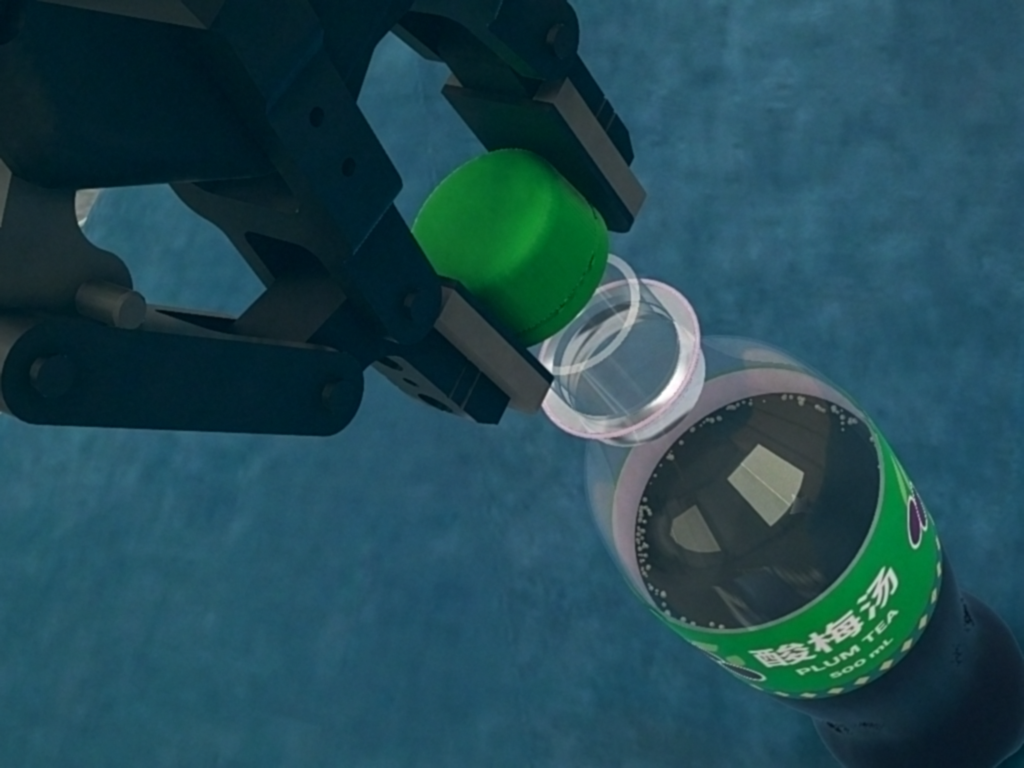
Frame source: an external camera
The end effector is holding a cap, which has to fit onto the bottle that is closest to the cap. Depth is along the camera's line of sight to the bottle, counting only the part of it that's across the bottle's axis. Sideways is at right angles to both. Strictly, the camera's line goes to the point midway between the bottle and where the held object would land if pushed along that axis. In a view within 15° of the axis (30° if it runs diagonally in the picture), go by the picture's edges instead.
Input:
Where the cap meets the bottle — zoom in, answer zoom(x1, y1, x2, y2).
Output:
zoom(380, 150, 670, 440)
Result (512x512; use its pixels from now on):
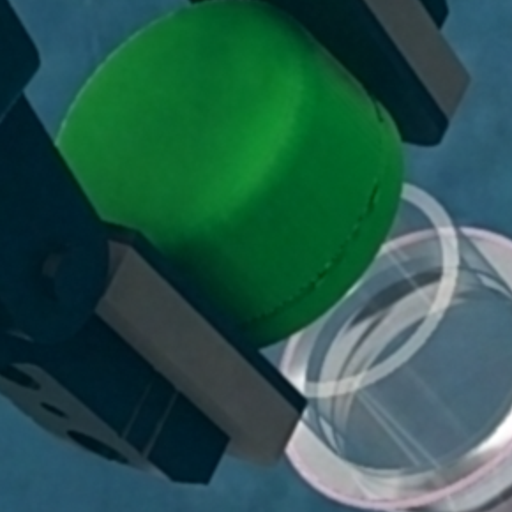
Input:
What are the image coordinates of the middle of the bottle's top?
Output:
(343, 285)
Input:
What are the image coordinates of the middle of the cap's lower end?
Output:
(267, 217)
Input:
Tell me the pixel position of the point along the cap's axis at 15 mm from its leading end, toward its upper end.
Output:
(180, 134)
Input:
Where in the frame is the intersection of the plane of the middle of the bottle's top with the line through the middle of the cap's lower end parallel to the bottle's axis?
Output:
(325, 280)
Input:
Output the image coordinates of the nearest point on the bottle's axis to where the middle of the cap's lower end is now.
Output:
(286, 222)
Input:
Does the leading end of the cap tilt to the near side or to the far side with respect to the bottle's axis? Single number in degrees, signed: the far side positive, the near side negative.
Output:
-4
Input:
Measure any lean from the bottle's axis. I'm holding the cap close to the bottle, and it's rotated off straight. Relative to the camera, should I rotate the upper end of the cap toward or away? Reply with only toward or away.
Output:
toward
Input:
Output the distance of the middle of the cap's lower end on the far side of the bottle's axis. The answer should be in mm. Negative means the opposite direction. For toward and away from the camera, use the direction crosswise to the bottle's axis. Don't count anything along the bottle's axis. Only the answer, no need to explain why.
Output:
2.1
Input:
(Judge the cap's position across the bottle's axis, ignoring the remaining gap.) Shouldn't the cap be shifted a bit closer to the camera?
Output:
Yes
